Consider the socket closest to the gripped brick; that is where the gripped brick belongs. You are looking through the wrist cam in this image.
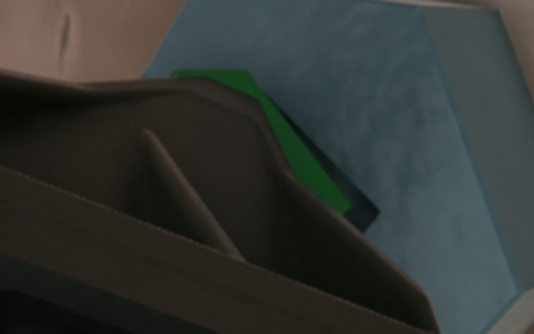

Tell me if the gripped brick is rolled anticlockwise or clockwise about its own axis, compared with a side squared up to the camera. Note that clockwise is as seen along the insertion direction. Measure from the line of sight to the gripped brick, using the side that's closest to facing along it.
Anticlockwise

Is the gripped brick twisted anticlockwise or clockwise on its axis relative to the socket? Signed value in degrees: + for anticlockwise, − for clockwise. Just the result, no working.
-6

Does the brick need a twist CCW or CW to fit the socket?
It needs a 6° twist CCW.

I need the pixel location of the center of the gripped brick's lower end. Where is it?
(245, 192)

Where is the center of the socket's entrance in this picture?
(270, 210)

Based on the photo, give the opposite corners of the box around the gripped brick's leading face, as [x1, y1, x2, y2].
[156, 68, 352, 316]

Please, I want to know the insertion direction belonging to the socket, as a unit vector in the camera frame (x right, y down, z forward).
[0.68, -0.01, 0.74]

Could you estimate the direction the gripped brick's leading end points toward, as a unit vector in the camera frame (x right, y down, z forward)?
[0.70, 0.00, 0.72]

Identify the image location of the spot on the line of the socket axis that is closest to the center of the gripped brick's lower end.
(248, 215)
